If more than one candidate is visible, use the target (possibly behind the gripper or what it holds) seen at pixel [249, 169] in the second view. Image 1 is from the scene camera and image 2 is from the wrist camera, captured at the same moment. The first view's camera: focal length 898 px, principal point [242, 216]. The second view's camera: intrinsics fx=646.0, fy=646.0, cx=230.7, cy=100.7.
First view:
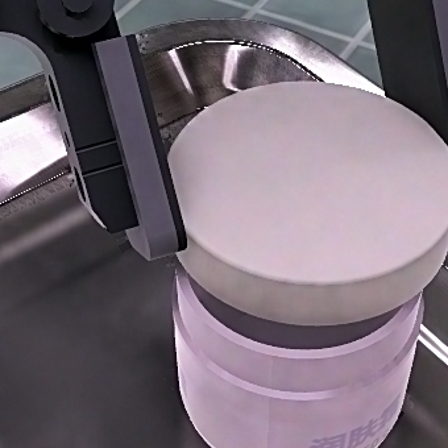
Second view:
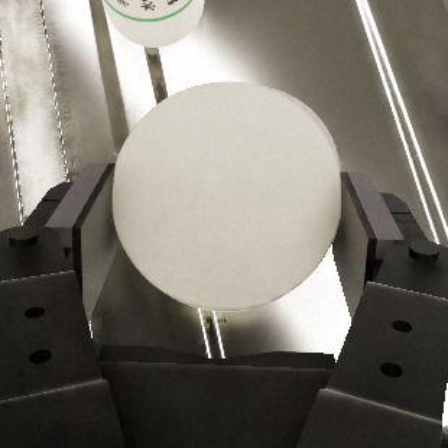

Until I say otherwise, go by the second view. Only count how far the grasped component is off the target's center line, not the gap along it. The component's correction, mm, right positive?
5.6 mm

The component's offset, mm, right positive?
-5.6 mm

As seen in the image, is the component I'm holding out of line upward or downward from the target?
downward

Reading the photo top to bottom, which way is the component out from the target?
Toward the bottom
